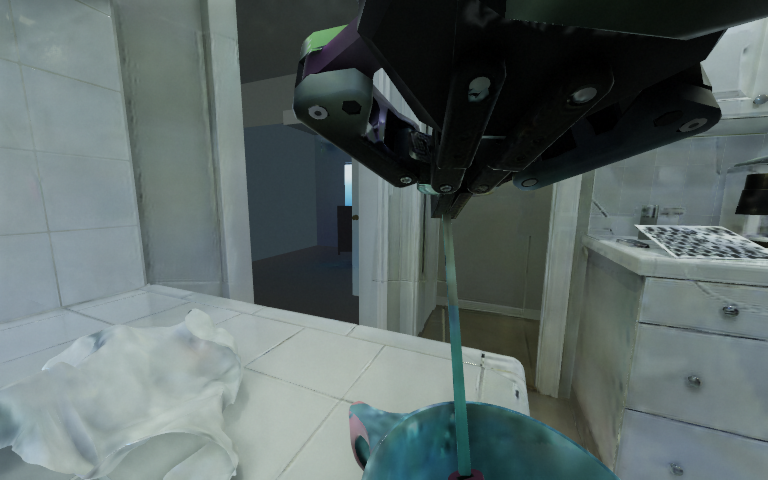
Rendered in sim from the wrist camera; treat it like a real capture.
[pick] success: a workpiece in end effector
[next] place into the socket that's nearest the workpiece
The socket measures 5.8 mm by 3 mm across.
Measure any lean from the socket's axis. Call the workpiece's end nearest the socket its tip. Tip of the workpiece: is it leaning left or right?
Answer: Left.
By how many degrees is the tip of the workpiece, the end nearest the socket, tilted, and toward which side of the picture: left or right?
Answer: 12° to the left
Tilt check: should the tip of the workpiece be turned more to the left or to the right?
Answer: right
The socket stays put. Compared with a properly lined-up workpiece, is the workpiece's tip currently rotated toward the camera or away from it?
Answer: The tip is rotated 8° toward the camera.
